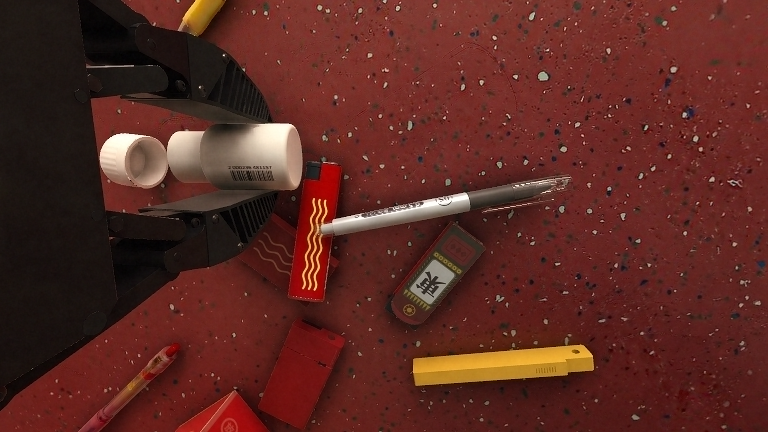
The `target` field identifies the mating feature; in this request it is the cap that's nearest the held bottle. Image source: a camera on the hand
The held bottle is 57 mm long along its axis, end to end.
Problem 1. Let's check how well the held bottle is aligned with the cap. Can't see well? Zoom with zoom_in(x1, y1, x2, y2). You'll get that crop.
zoom_in(0, 0, 380, 380)
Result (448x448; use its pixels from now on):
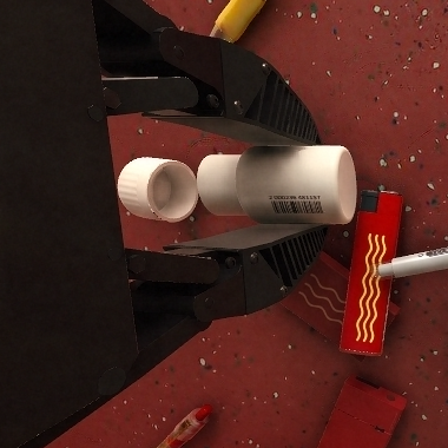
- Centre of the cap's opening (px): (174, 191)
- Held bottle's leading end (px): (217, 185)
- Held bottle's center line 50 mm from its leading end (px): (331, 185)
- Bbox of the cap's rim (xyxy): [150, 164, 196, 218]
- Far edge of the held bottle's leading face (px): (234, 189)
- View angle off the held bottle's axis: 59°
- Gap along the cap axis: 34.7 mm
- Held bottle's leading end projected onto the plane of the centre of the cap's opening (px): (145, 175)

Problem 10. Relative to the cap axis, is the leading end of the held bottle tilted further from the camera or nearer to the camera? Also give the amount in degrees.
Nearer, 7°

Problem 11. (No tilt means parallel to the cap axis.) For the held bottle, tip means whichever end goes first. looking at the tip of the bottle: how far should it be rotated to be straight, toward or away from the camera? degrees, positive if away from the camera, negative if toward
+7°

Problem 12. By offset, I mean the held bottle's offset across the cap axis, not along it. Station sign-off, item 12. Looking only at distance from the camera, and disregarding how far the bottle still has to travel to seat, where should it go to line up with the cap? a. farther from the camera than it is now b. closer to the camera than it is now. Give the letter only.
a

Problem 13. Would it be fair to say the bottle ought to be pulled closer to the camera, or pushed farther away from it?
pushed

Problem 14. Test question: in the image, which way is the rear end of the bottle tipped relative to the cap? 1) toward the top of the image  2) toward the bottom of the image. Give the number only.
1

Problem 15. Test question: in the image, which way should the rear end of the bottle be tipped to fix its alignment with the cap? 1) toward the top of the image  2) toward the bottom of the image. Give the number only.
2
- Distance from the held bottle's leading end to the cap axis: 17.1 mm
